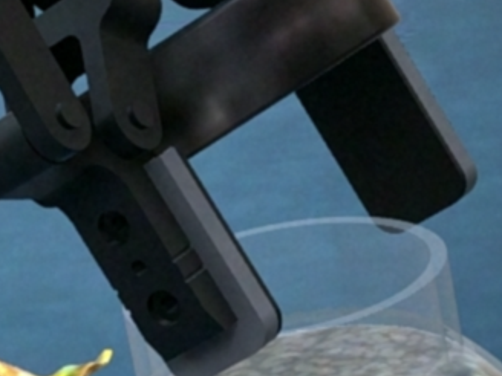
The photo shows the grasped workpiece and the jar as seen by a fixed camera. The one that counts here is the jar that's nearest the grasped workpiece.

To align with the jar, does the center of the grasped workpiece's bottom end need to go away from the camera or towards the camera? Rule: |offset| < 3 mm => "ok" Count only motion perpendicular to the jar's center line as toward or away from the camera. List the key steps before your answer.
Bottom at (249, 118), jar at (283, 277)
Gap along the axis ≈ 31.3 mm
Pushed straight on, it lands at (279, 278)
Its miss has a component of 0.1 px towards the camera
Scale that way ≈ 1.86 px/mm
Offset = 0.1 / 1.86 = 0.1 mm
Answer: ok
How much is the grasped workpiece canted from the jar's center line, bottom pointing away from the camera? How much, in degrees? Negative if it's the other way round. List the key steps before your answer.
If it were straight, the grasped workpiece would be seen about 73° from end-on
It's seen about 89° from end-on
Its top leans 89 - 73 = 16° away from the camera, so its bottom points towards the camera
Answer: -16
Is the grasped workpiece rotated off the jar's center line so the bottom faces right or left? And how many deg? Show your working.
Bottom at (249, 118)
10 mm back along its center line: (219, 72)
If it were straight, that would be at (239, 66)
The difference has a component of 20.8 px left
At about 5.54 px/mm, that's 20.8 / 5.54 = 3.8 mm
Its top leans asin(3.8 / 10) = 22° that way, so its bottom points right
Answer: right, 22°
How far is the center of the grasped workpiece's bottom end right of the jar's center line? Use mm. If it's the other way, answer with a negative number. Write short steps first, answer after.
Bottom at (249, 118), jar at (283, 277)
Gap along the axis ≈ 31.3 mm
Pushed straight on, it lands at (279, 278)
Its miss has a component of 4.4 px left
Scale that way ≈ 5.45 px/mm
Offset = 4.4 / 5.45 = 0.8 mm
Answer: -0.8
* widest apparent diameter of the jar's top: 329 px
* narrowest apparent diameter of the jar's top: 113 px
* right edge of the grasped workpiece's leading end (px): (402, 20)
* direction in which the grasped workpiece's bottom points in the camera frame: [0.54, 0.84, 0.01]
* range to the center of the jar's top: 67.3 cm
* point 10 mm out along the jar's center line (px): (274, 226)
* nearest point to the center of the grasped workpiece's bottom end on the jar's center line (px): (253, 117)
